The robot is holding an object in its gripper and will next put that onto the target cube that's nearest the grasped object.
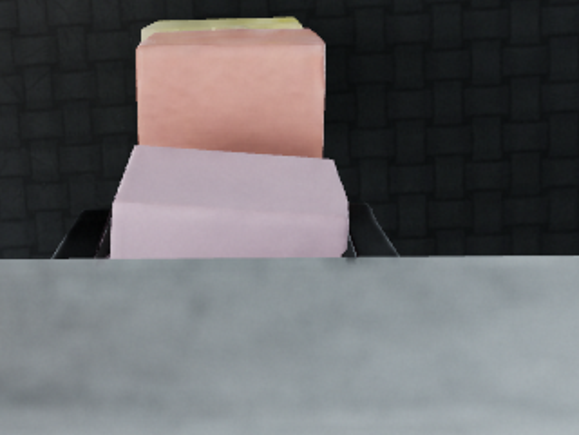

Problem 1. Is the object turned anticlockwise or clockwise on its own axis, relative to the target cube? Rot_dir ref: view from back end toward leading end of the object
Clockwise
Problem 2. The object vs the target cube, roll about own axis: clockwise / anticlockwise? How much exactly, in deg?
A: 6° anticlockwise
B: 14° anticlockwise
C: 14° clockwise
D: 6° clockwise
D
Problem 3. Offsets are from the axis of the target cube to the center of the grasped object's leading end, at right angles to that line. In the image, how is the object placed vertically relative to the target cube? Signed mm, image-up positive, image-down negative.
-16 mm
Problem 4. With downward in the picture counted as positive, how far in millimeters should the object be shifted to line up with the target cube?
-16 mm
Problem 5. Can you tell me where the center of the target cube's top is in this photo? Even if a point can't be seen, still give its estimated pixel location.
(231,137)
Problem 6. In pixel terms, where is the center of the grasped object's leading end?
(226,245)
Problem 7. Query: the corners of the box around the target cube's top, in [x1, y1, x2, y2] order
[134, 40, 326, 230]
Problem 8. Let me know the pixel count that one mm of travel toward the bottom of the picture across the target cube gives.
5.4
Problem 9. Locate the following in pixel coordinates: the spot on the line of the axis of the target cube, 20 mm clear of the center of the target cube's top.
(228,157)
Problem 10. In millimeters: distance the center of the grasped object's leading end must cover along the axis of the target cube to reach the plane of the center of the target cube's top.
Hard to tell from nearly end-on: probably 2 to 23 mm. A look from the side would help.
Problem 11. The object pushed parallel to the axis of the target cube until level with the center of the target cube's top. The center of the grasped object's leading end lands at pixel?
(228,224)
